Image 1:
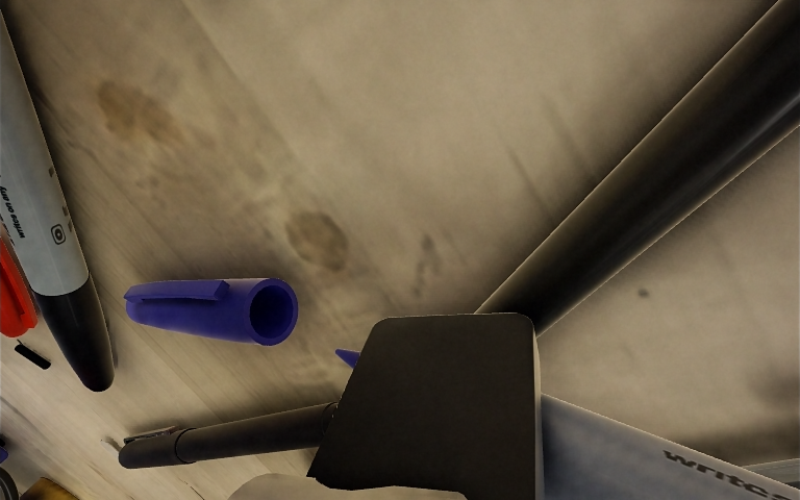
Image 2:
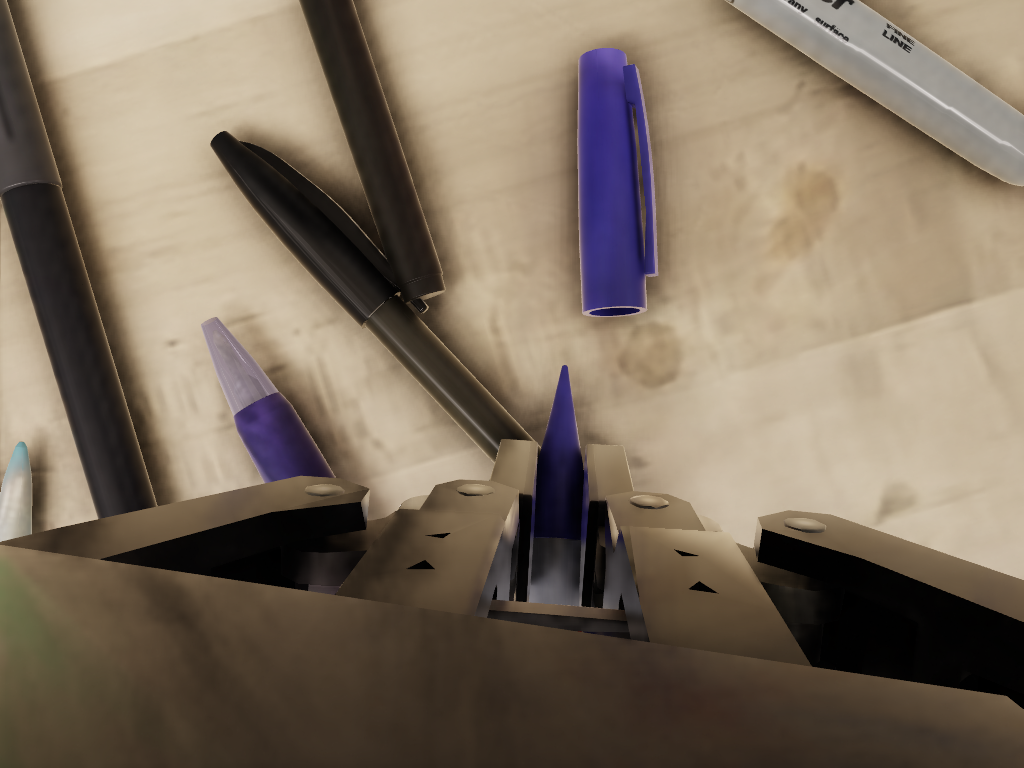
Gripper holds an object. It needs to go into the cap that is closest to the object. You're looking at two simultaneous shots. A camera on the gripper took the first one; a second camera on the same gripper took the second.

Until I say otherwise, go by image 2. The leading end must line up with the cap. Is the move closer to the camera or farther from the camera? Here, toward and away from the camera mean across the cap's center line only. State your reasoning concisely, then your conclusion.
Image 2: leading end at [564, 365], cap at [614, 311]
Image 1: leading end at [336, 351], cap at [272, 311]
Let g be the gap along the axis, d the offset away from image 2's camera, and s the offset to the right in image 2
s ≈ -9.5 mm
In image 2 it looks 9.3 mm out along the axis: 0.99 g + 0.16 d = 9.3
In image 1 it looks 6.2 mm across the axis (down is positive): -0.71 d - 0.71 s = 6.2
Solving: g = 9.3 mm, d = 0.8 mm
Answer: closer
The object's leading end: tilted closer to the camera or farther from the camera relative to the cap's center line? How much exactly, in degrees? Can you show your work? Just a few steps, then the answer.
If it were straight, the object would be seen about 84° from end-on
It's seen about 73° from end-on
Its tail end leans 84 - 73 = 11° closer to the camera, so its leading end points farther from the camera
Answer: farther, 11 deg
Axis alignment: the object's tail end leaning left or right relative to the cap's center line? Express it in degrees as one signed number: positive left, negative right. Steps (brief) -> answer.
Leading end at [564, 365]
30 mm back along its center line: [557, 529]
If it were straight, that would be at [572, 530]
The difference has a component of 13.6 px left
At about 5.62 px/mm, that's 13.6 / 5.62 = 2.4 mm
Its tail end leans asin(2.4 / 30) = 5° that way, so its leading end points right
Answer: 5
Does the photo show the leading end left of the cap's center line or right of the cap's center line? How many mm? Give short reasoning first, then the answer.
Leading end at [564, 365], cap at [614, 311]
Gap along the axis ≈ 9.3 mm
Pushed straight in, it lands at [562, 315]
Its miss has a component of 51.9 px left
Scale that way ≈ 5.46 px/mm
Offset = 51.9 / 5.46 = 9.5 mm
Answer: left, 9.5 mm
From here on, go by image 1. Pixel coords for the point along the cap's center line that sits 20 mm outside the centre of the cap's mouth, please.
[357, 316]
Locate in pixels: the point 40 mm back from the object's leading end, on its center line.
[559, 452]
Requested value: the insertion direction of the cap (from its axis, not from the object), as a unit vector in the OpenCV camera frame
[-0.80, 0.05, 0.59]
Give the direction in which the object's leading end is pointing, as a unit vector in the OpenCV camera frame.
[-0.73, -0.13, 0.67]
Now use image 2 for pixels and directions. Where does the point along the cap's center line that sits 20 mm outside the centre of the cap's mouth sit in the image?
[619, 421]
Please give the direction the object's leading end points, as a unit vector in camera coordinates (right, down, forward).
[0.06, -0.96, 0.27]
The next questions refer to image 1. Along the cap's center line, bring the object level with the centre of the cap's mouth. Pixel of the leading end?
[300, 346]
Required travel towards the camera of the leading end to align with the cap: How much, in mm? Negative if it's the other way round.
7.6
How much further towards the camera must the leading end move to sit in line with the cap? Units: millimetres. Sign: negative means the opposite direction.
7.6
